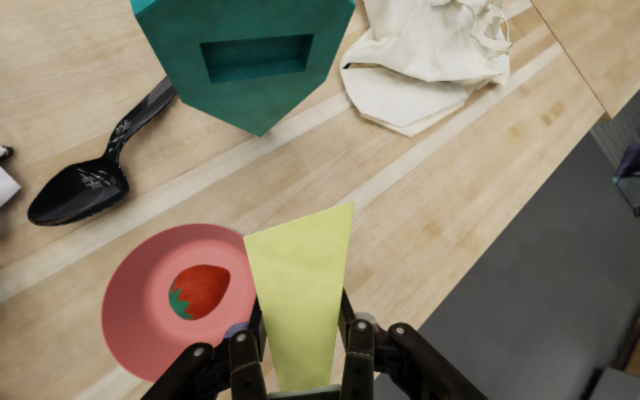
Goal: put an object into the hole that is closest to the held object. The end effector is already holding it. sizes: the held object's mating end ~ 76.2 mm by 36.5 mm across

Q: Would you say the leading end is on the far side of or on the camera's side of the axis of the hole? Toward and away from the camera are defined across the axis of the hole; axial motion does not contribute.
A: Far side

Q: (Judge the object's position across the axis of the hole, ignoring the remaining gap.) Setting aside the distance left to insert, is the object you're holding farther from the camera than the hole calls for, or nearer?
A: Farther

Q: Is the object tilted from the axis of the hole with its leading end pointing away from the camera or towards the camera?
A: Away

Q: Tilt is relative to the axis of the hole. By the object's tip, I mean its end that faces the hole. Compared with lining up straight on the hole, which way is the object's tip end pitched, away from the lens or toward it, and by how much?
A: Away from the lens, 2.5°

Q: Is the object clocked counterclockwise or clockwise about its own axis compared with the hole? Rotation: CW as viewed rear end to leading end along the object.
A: Counterclockwise
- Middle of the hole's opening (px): [261, 59]
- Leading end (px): [300, 219]
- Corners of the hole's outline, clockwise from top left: [198, 42], [314, 33], [304, 71], [211, 83]
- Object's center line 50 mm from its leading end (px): [323, 288]
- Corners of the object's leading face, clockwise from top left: [242, 236], [354, 199], [345, 207], [254, 237]
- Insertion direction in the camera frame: [-0.33, -0.94, 0.09]

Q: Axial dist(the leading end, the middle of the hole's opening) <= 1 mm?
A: No
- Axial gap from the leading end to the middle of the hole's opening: 121.7 mm
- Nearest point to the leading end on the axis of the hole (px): [314, 214]
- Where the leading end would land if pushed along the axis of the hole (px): [249, 70]
